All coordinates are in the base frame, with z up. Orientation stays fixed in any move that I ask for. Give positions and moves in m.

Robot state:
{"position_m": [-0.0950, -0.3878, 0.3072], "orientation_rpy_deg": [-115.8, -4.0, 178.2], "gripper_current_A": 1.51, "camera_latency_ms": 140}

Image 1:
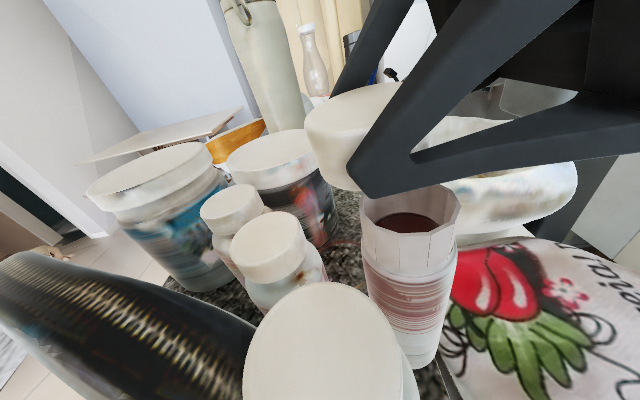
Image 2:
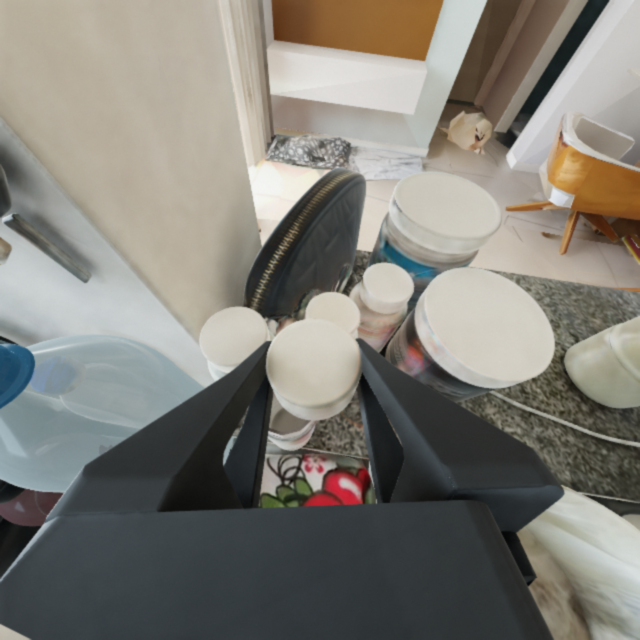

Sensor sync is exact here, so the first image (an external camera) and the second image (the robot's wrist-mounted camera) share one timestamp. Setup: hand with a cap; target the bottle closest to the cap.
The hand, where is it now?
[-0.0950, -0.3878, 0.3072]
